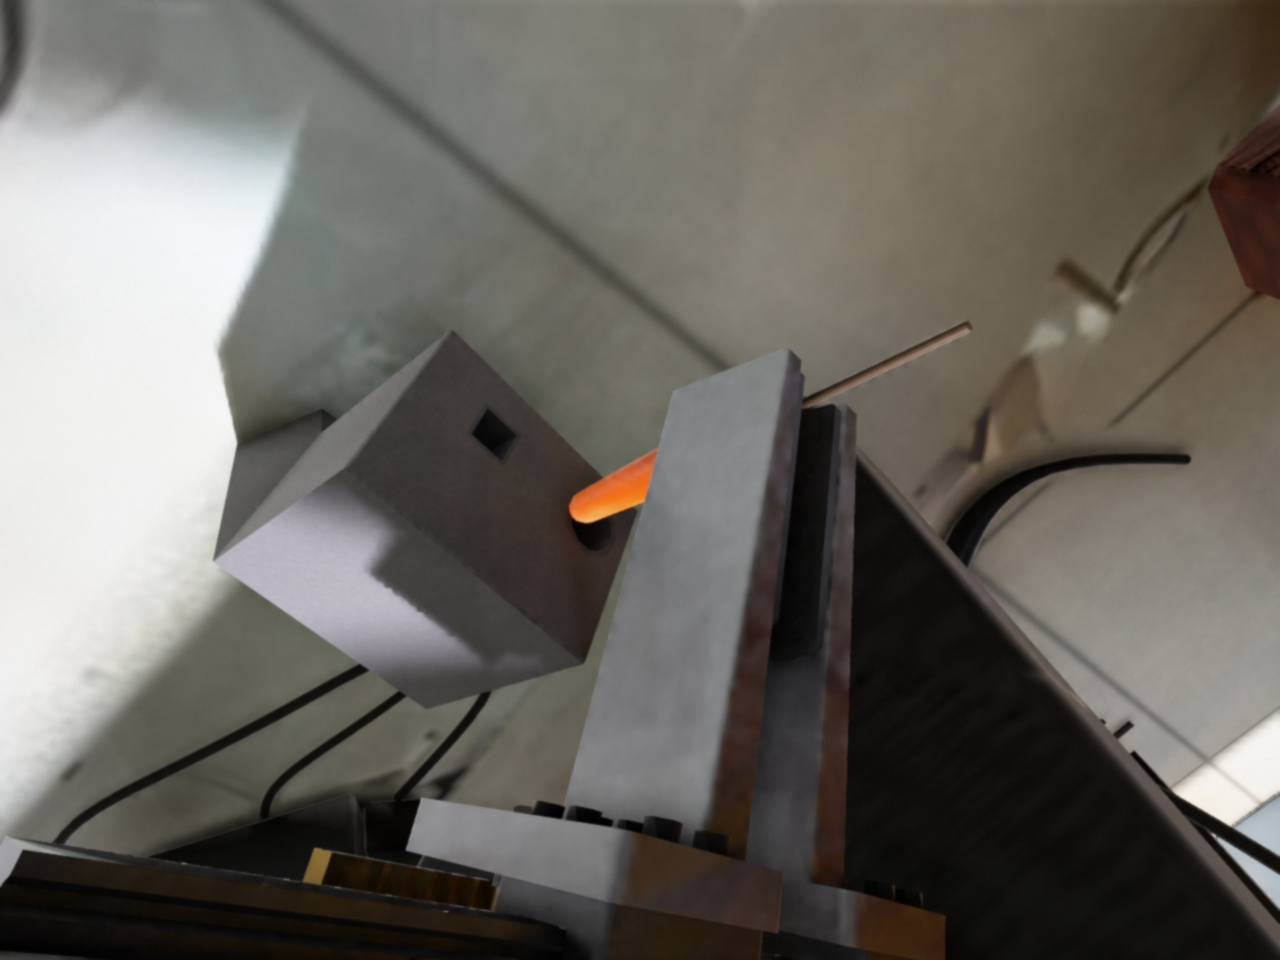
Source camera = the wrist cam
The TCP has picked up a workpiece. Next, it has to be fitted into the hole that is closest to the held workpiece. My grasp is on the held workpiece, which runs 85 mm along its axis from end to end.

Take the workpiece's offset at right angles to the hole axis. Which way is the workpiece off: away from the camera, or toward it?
toward
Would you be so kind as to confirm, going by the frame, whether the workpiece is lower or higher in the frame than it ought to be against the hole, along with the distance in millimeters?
Higher, 4.1 mm
